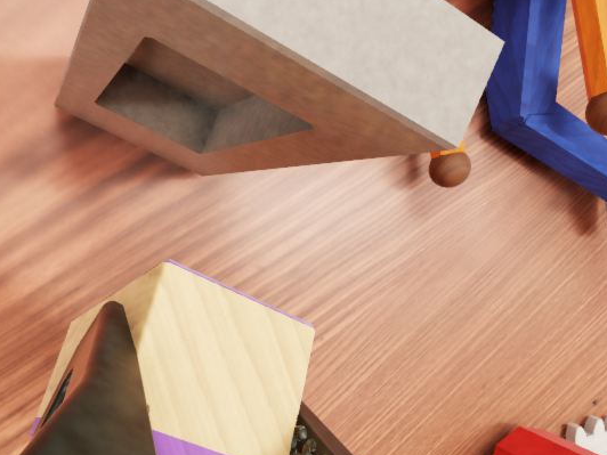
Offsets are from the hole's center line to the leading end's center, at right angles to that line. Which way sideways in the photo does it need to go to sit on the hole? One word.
left
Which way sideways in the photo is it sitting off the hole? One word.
right
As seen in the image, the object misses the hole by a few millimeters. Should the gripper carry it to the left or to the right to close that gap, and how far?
To the left, 15.6 mm
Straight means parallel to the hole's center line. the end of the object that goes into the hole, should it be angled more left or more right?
right
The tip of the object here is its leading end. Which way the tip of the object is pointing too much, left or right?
It points too much to the left.
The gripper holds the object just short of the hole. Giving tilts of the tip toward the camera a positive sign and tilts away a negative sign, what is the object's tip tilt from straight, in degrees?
-23°
